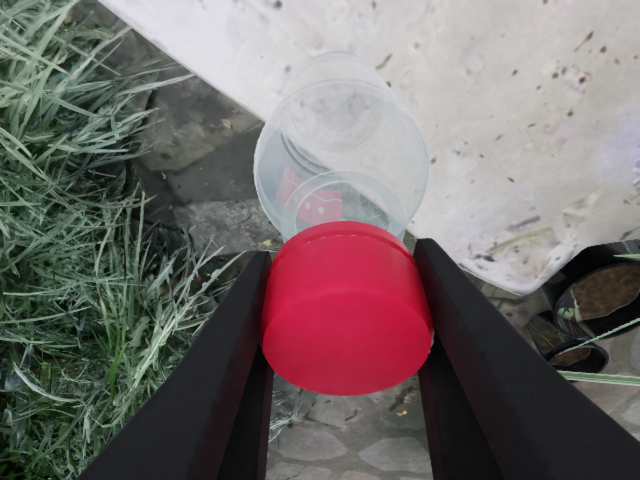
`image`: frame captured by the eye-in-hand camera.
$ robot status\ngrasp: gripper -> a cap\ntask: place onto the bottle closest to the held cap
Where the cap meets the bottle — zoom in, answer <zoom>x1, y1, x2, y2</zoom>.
<zoom>240, 180, 460, 400</zoom>
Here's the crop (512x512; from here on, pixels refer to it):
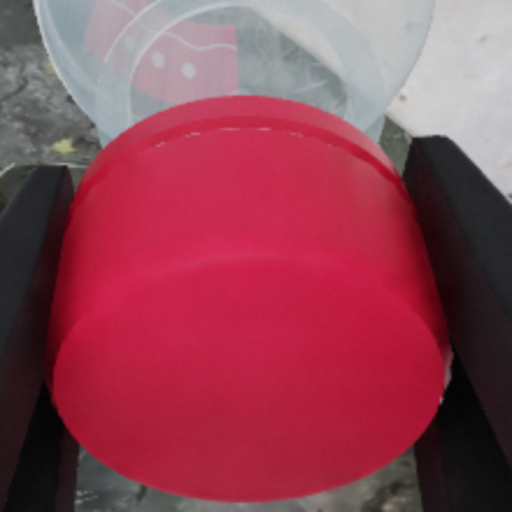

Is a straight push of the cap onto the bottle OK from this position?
No. Tilt the cap's back end 3.8 deg closer to the camera, pivoting on its leading end. Then guide it straight on.
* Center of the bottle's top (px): (242, 199)
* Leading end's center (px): (238, 237)
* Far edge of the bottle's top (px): (246, 295)
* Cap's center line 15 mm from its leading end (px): (245, 367)
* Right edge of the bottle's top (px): (372, 194)
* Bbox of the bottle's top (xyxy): [116, 87, 372, 294]
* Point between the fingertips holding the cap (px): (235, 189)
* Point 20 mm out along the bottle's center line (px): (249, 352)
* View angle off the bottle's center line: 36.2 deg
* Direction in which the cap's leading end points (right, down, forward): [0.02, -0.58, 0.81]
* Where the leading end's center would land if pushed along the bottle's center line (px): (237, 206)
